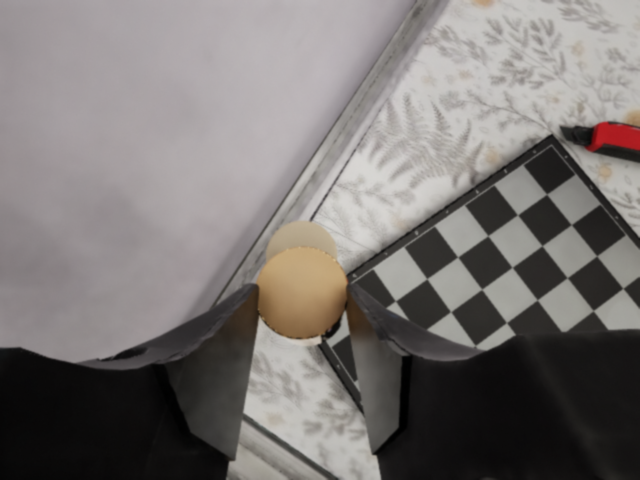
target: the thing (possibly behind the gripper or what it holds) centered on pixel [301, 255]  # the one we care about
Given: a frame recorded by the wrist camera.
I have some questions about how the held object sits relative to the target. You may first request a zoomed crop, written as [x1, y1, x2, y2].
[150, 210, 400, 460]
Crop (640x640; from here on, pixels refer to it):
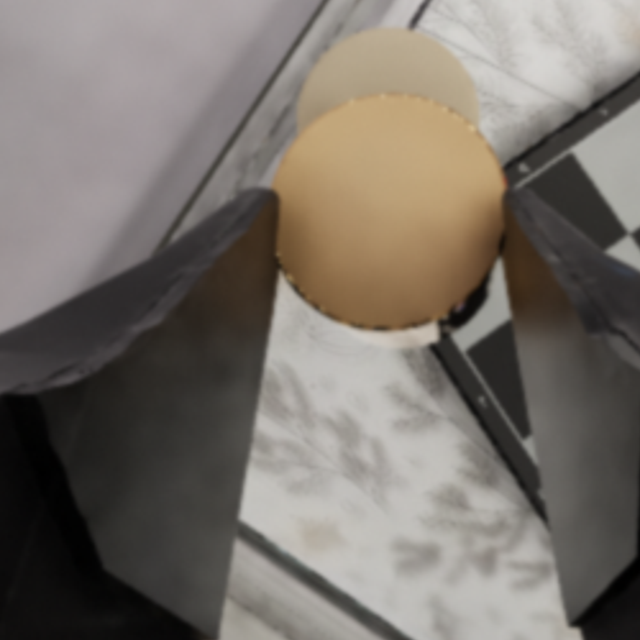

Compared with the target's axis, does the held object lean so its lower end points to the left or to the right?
Right

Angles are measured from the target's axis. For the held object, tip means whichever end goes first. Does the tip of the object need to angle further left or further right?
Further left

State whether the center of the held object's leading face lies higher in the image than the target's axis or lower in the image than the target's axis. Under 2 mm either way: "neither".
Lower

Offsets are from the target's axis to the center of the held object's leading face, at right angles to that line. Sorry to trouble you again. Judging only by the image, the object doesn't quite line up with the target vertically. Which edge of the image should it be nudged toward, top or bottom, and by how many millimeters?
Top, 29 mm

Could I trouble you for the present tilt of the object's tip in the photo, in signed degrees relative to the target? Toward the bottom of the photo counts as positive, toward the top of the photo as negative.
+14°

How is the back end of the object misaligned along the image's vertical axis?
Tilted up

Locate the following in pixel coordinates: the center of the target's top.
(387, 116)

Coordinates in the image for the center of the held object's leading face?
(403, 244)

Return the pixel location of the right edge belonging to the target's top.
(480, 116)

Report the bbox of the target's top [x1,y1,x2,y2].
[296, 26, 479, 208]

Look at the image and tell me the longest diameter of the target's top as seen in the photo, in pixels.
186

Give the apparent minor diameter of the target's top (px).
180

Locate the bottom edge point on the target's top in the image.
(387, 210)

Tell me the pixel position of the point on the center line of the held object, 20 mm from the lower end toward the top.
(395, 224)

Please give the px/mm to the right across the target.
4.3

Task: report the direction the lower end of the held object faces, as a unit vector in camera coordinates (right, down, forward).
[0.04, 0.39, 0.92]

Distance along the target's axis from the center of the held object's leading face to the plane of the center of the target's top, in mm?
Hard to tell when looking along the axis: about 0 to 20 mm. A look from the side would settle it.

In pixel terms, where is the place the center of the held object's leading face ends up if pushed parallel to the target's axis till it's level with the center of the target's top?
(404, 242)

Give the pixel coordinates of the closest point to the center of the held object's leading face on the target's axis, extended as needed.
(385, 112)

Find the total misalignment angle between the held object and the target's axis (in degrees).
15
